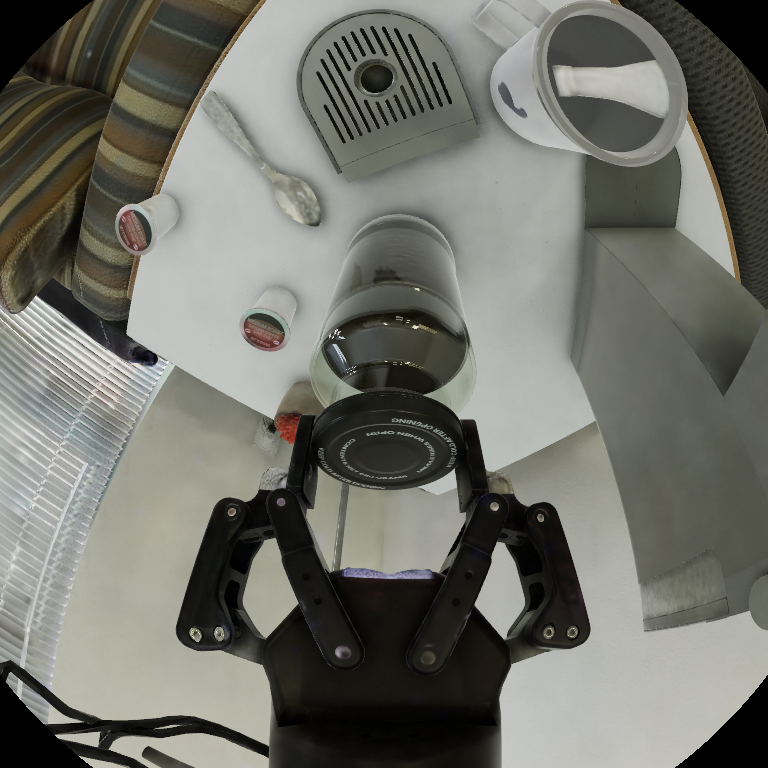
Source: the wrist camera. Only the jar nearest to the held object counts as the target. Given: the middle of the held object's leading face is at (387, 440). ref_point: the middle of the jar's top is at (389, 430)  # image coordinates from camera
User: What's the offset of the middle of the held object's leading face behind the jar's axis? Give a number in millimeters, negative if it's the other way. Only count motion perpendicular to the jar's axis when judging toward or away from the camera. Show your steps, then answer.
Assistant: Leading end at (387, 440), jar at (389, 430)
Gap along the axis ≈ 9.1 mm
Pushed straight on, it lands at (388, 423)
Its miss has a component of 6.1 px toward the viewer
Scale that way ≈ 1.25 px/mm
Offset = 6.1 / 1.25 = 4.9 mm
Answer: -4.9

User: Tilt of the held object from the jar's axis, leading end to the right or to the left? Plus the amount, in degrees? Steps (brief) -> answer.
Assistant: Leading end at (387, 440)
10 mm back along its center line: (387, 459)
If it were straight, that would be at (386, 459)
The difference has a component of 1.4 px to the right
At about 2.34 px/mm, that's 1.4 / 2.34 = 0.6 mm
Its back end leans asin(0.6 / 10) = 3° that way, so its leading end points to the left
Answer: Left, 3°

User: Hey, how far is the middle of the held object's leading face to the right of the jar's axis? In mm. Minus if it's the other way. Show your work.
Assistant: Leading end at (387, 440), jar at (389, 430)
Gap along the axis ≈ 9.1 mm
Pushed straight on, it lands at (388, 423)
Its miss has a component of 0.9 px to the left
Scale that way ≈ 2.14 px/mm
Offset = 0.9 / 2.14 = 0.4 mm
Answer: -0.4
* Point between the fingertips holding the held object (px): (387, 418)
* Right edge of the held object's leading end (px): (461, 440)
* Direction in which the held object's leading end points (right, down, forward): [0.01, -0.73, 0.68]
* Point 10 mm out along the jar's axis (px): (387, 447)
